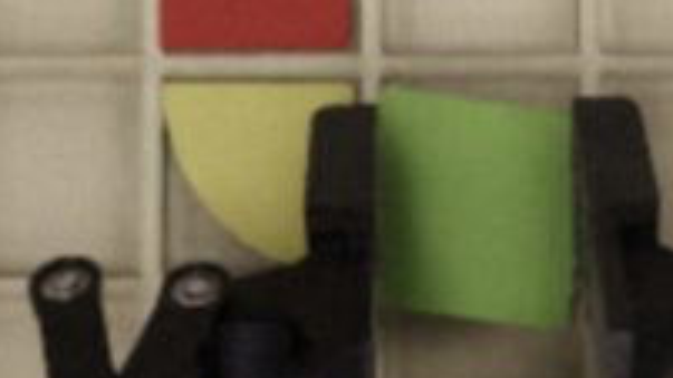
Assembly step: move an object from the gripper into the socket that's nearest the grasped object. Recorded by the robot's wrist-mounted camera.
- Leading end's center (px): (472, 203)
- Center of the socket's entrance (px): (481, 176)
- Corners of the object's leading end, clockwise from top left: (382, 85), (590, 113), (563, 323), (354, 294)
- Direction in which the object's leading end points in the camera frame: [0.01, 0.04, 1.00]

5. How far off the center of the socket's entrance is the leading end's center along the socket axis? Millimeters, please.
Unclear when looking along the axis: roughly 6 to 28 mm. A side view would help.
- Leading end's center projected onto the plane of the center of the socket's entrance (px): (468, 183)

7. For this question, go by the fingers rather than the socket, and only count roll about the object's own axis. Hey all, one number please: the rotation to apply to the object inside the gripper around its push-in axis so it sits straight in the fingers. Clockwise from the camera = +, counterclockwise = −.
-9°

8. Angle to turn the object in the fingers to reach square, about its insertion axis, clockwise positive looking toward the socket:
-9°

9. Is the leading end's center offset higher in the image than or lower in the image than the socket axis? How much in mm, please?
Lower, 0.9 mm

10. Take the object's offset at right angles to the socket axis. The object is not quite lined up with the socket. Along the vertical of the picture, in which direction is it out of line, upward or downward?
Downward

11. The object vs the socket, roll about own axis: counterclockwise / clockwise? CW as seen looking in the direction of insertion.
Clockwise

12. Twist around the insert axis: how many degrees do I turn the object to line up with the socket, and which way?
8°, counterclockwise
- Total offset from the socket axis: 2.0 mm
